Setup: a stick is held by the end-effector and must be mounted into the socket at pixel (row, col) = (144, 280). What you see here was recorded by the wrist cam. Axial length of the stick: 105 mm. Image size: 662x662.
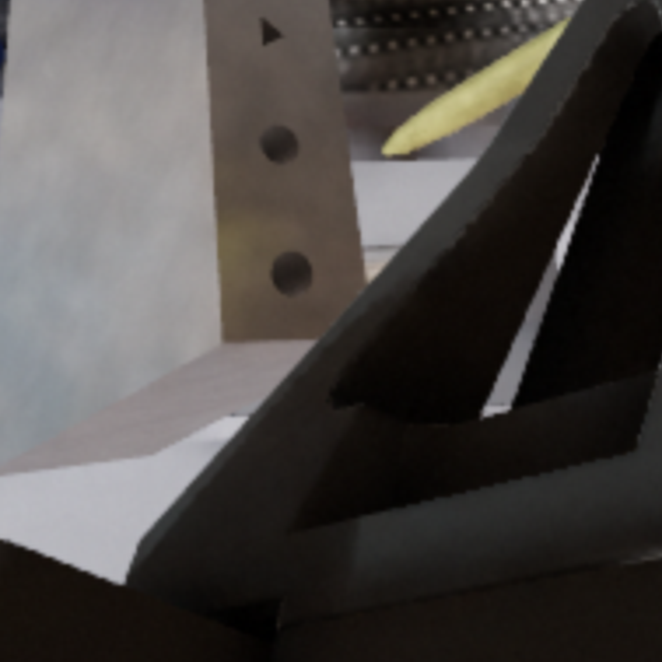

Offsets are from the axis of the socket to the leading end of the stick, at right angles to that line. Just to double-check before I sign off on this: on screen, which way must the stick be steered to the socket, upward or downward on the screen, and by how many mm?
Upward, 8.2 mm
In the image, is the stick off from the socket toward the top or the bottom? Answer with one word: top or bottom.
bottom
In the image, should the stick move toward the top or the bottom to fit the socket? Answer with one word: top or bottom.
top
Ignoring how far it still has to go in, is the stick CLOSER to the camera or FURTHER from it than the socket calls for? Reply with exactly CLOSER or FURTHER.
FURTHER
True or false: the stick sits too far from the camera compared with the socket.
True
